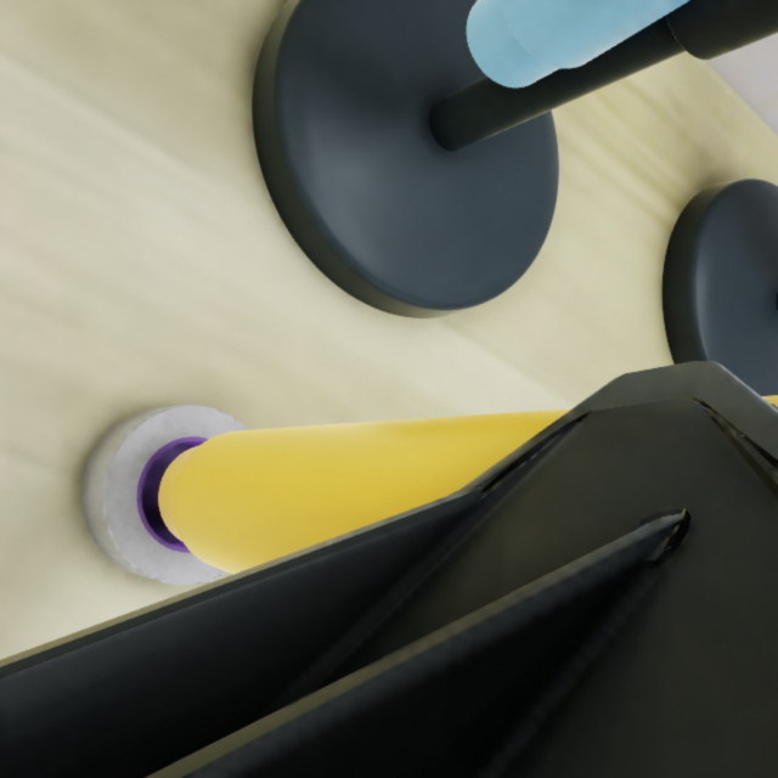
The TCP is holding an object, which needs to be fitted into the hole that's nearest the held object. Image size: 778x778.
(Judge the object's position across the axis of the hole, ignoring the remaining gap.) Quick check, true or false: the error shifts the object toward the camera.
True
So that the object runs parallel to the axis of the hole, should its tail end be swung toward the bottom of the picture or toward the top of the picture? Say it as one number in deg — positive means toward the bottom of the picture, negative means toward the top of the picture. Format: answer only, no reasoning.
-1
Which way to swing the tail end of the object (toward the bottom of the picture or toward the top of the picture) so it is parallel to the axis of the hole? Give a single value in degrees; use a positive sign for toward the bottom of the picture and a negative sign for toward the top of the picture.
-1
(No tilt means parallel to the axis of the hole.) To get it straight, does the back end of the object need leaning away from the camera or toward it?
Away from the camera
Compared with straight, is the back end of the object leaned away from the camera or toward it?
Toward the camera
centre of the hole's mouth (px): [193, 494]
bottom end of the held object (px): [207, 495]
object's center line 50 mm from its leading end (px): [304, 509]
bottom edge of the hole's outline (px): [187, 547]
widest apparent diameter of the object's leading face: 104 px
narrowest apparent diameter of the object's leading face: 96 px
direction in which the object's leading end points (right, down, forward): [-0.54, 0.05, 0.84]
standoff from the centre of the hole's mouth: 13.6 mm
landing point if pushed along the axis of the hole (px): [185, 493]
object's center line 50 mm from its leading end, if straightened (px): [315, 504]
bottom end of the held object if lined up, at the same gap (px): [216, 496]
